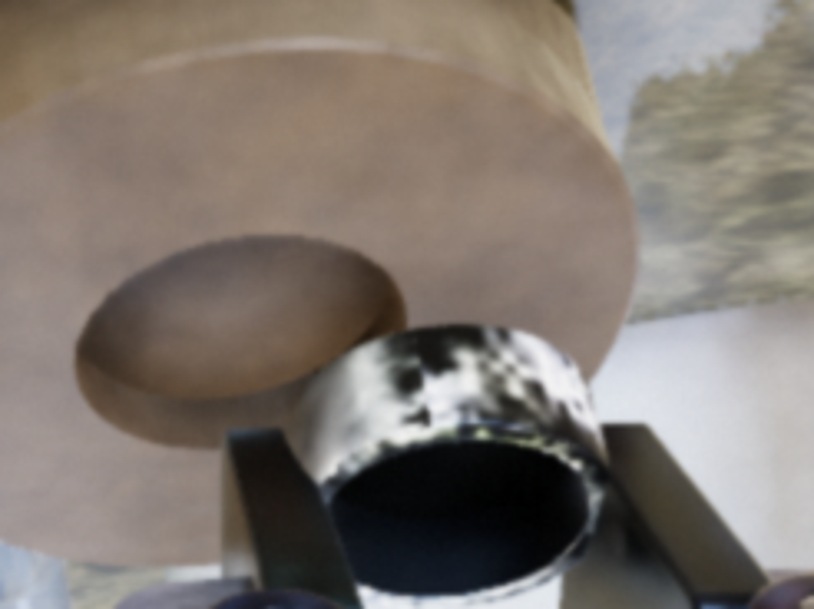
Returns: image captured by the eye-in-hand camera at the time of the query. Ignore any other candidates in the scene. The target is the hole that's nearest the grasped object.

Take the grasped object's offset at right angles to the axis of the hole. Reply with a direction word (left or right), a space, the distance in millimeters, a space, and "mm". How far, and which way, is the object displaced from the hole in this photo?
right 16.1 mm
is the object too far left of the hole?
no
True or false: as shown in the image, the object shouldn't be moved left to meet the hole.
False
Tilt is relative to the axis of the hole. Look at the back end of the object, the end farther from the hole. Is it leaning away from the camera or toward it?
Toward it
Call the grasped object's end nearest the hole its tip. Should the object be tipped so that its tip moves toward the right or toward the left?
Its tip should move toward the left.
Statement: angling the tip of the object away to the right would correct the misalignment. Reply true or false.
false
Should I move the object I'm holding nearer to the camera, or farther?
I should move it farther.
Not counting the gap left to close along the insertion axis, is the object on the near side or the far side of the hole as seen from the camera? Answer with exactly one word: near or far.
near
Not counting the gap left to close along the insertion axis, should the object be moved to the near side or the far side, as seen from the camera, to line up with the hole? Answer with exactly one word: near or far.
far
